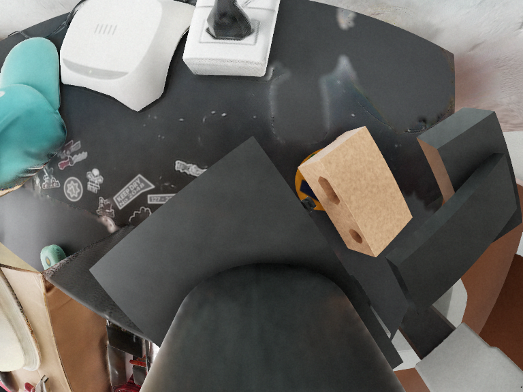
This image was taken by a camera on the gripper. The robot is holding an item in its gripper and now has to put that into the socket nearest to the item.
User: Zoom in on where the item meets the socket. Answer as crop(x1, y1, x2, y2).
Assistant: crop(270, 150, 370, 250)
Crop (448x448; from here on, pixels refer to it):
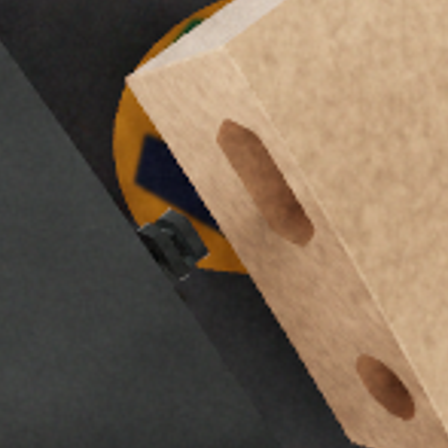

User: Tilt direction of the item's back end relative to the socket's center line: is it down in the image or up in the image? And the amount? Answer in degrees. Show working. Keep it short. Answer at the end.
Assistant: Leading end at (186, 233)
10 mm back along its center line: (140, 270)
If it were straight, that would be at (140, 270)
The difference has a component of 0.6 px down in the image
At about 6.19 px/mm, that's 0.6 / 6.19 = 0.1 mm
Its back end leans asin(0.1 / 10) = 1° that way, so its leading end points up in the image
Final answer: down, 1 deg

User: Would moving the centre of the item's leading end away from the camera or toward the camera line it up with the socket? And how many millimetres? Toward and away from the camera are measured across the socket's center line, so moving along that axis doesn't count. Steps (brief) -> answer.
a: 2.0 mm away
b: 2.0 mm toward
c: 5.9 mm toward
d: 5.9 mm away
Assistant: Leading end at (186, 233), socket at (264, 184)
Gap along the axis ≈ 15.8 mm
Pushed straight in, it lands at (254, 179)
Its miss has a component of 4.8 px away from the camera
Scale that way ≈ 2.44 px/mm
Offset = 4.8 / 2.44 = 2.0 mm
Final answer: b

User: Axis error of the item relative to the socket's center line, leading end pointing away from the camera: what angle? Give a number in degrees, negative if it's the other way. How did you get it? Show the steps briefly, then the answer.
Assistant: If it were straight, the item would be seen about 70° from end-on
It's seen about 70° from end-on
Its back end leans 70 - 70 = 0°
Final answer: 0
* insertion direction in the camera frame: [0.79, -0.58, 0.19]
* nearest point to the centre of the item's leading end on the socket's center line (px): (196, 239)
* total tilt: 1 deg
